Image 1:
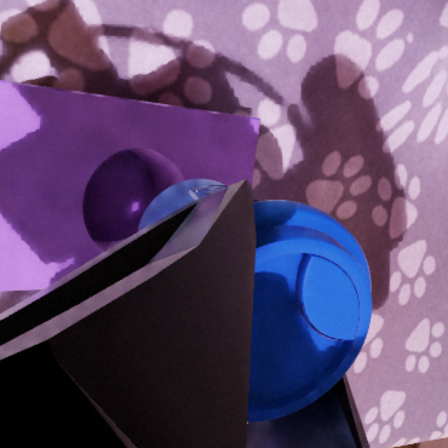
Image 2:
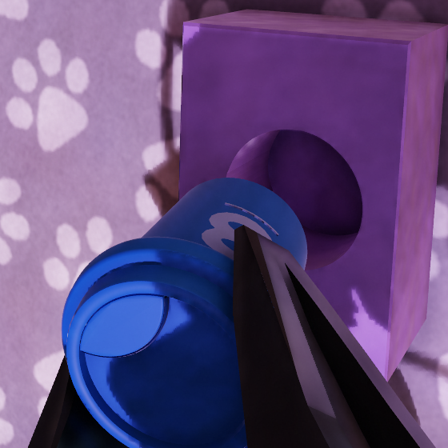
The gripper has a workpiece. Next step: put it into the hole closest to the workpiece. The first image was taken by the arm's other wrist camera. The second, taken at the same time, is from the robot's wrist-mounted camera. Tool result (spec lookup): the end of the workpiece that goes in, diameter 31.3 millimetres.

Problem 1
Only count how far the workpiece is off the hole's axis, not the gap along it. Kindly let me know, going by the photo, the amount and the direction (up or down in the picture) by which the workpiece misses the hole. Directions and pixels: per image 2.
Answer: Up, 1 mm

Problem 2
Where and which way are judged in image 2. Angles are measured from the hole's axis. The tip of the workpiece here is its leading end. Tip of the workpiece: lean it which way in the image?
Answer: Right

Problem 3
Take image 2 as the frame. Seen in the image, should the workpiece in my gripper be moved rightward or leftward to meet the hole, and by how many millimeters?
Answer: Leftward, 2 mm

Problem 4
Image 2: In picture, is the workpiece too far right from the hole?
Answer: Yes

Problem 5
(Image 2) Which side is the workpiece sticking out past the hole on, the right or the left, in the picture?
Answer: right

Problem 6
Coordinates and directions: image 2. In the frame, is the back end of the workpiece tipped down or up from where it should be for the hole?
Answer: down

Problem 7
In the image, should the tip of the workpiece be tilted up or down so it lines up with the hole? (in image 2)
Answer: down
